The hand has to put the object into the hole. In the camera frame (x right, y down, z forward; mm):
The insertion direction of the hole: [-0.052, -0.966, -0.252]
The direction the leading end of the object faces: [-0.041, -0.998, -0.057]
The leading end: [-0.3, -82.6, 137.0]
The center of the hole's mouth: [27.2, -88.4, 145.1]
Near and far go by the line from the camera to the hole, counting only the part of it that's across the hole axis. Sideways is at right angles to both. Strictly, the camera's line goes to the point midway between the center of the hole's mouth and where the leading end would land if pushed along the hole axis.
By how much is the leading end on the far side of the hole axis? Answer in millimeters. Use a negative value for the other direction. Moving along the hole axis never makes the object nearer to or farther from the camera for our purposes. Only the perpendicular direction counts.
-12

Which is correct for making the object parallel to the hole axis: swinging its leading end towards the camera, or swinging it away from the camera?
Towards

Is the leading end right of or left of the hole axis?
Left
